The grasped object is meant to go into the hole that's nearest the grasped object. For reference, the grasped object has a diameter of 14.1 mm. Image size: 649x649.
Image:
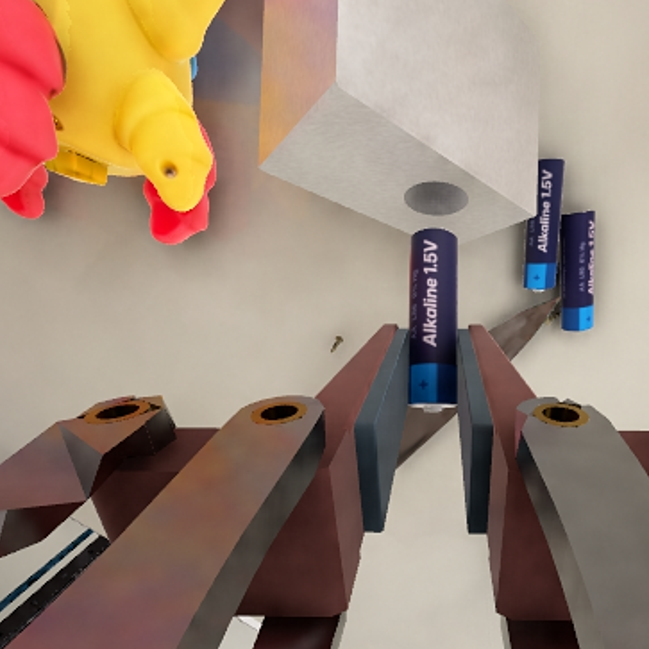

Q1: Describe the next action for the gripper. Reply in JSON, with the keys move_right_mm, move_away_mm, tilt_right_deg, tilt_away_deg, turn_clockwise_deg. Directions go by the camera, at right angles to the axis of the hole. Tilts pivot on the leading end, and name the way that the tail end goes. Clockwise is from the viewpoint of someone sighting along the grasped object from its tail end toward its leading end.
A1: {"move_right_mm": 0.4, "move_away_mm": -1.5, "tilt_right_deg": -1, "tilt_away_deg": 6, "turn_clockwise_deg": 0}

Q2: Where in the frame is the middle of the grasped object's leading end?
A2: (433, 239)

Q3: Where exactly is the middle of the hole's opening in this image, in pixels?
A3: (436, 199)

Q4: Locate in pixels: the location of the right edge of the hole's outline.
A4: (468, 201)

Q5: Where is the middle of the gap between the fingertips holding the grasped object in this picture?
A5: (433, 363)

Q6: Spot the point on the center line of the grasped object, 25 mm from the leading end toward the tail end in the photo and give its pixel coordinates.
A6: (433, 322)

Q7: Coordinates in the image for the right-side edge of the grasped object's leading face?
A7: (457, 240)

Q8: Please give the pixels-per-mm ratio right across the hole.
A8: 3.5

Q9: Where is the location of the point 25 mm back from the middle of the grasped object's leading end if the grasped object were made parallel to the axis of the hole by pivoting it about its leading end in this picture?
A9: (431, 324)

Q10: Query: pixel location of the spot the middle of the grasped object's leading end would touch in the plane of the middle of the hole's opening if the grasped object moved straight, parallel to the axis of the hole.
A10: (434, 202)
